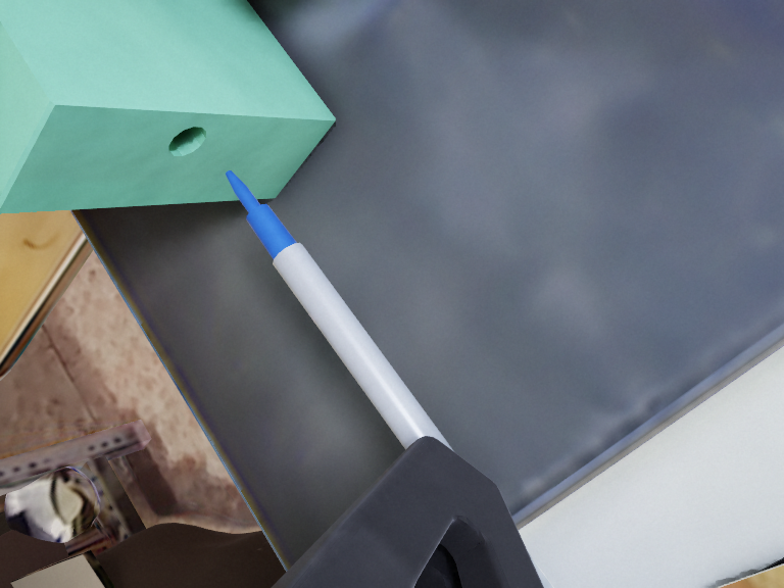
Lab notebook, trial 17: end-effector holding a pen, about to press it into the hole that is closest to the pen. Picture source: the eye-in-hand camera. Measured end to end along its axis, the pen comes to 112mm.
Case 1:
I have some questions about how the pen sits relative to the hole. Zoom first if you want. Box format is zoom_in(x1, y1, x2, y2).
zoom_in(110, 30, 430, 350)
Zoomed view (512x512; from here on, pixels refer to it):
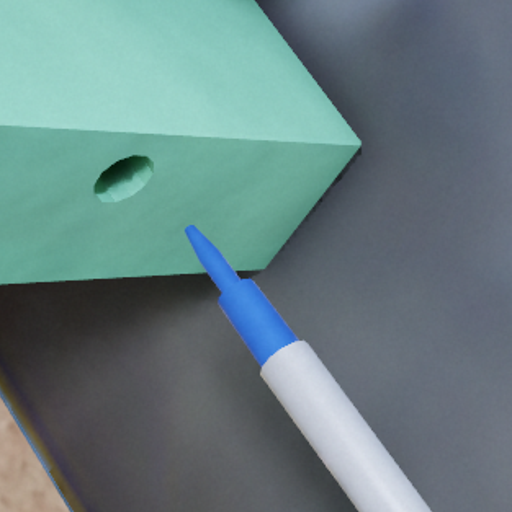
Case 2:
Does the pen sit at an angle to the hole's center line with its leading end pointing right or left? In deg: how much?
1 degree left
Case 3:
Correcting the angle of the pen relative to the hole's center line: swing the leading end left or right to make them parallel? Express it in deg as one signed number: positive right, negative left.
1
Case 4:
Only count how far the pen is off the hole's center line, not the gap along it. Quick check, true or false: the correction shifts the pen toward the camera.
False
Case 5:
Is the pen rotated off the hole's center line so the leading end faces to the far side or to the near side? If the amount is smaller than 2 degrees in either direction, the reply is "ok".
ok
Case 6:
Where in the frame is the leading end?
(189, 228)
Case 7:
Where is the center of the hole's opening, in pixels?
(124, 179)
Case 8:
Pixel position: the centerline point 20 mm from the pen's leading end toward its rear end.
(295, 374)
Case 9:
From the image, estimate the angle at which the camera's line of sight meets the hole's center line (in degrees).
58
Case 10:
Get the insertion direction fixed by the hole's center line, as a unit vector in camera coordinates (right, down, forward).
[-0.56, -0.78, 0.27]
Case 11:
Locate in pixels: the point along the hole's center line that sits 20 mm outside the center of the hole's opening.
(219, 319)
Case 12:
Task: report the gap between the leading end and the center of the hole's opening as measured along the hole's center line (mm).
10.3
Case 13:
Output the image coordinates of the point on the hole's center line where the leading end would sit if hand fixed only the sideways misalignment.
(172, 250)
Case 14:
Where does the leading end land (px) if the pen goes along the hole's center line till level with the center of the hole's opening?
(140, 157)
